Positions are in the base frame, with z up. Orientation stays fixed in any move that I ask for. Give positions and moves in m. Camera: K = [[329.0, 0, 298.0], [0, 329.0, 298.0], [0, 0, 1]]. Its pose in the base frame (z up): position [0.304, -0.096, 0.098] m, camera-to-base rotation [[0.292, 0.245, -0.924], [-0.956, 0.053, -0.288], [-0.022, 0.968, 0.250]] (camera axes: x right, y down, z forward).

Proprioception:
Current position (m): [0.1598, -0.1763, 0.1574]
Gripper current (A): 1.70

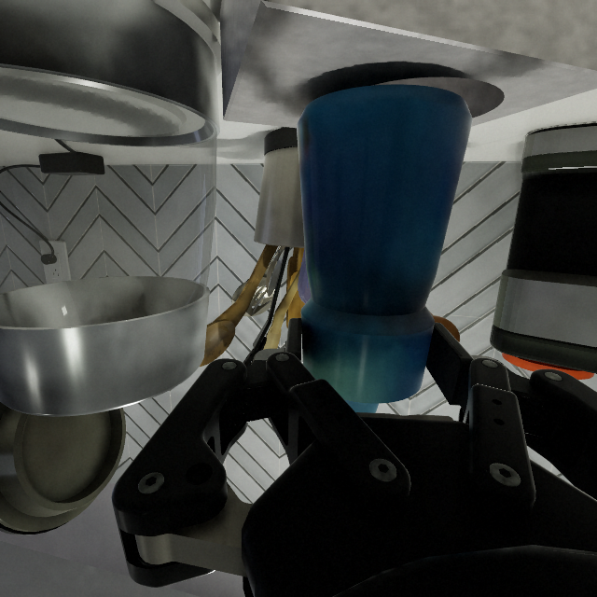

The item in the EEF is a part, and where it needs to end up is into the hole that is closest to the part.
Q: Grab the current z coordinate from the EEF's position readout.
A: 0.1574
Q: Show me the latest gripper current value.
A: 1.70 A
